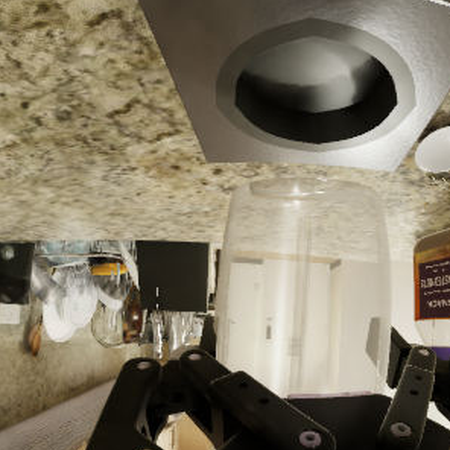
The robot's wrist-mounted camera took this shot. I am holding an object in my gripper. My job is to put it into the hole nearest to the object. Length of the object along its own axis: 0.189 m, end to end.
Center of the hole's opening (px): [316, 99]
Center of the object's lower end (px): [306, 186]
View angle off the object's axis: 82°
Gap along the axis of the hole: 41.8 mm
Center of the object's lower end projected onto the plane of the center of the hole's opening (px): [304, 115]
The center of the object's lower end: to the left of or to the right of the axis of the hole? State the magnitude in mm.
Left, 6.6 mm
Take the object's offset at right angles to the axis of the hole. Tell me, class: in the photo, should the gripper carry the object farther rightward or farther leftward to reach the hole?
It should carry it farther rightward.
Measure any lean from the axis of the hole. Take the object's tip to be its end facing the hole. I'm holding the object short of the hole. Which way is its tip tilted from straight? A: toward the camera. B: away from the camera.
A
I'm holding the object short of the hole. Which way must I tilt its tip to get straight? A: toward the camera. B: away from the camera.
B
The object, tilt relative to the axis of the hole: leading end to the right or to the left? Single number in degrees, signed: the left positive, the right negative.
-2
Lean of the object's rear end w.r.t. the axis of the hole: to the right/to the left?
Left
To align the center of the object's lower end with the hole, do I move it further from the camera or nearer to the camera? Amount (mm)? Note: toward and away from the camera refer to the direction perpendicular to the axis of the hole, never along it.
Nearer, 12.5 mm
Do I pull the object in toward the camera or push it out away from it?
Pull it in toward the camera, 12.5 mm.
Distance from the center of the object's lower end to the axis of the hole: 14.1 mm
